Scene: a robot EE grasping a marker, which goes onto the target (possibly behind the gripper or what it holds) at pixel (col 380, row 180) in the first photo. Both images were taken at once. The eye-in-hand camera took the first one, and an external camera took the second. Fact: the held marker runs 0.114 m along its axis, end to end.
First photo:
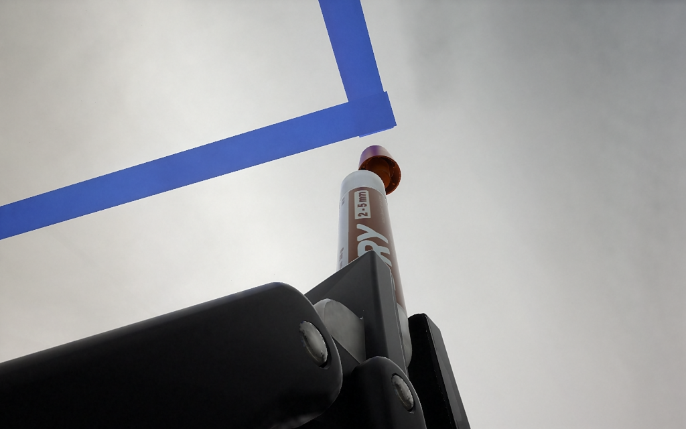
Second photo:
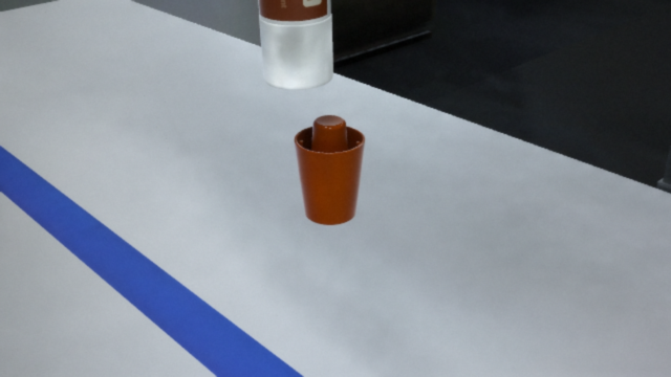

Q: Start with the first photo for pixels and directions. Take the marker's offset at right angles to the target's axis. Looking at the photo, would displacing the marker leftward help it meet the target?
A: No
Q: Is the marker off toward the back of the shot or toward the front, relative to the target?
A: Toward the front
